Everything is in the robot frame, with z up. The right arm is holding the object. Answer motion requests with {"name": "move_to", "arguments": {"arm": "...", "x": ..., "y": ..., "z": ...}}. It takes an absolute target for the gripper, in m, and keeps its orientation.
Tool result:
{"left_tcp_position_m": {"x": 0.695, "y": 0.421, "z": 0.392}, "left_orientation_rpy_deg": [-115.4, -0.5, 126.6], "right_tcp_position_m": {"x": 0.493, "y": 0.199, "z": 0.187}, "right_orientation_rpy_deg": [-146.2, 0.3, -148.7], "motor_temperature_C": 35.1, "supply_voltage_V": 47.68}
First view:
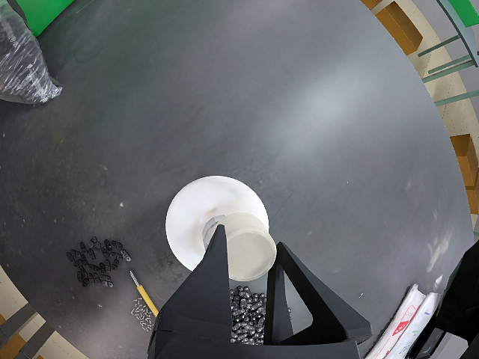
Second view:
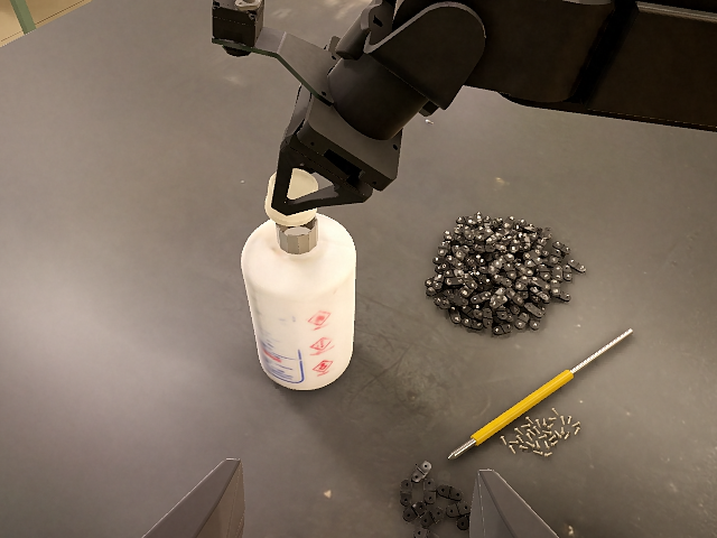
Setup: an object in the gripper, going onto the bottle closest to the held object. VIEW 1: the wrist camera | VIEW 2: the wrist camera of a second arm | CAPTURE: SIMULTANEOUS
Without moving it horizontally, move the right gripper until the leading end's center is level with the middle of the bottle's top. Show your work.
Now at {"x": 0.493, "y": 0.199, "z": 0.187}
Move by {"x": 0.000, "y": 0.000, "z": -0.006}
x: 0.493 + 0.000 = 0.493
y: 0.199 + 0.000 = 0.199
z: 0.187 - 0.006 = 0.181
Answer: {"name": "move_to", "arguments": {"arm": "right", "x": 0.493, "y": 0.199, "z": 0.181}}
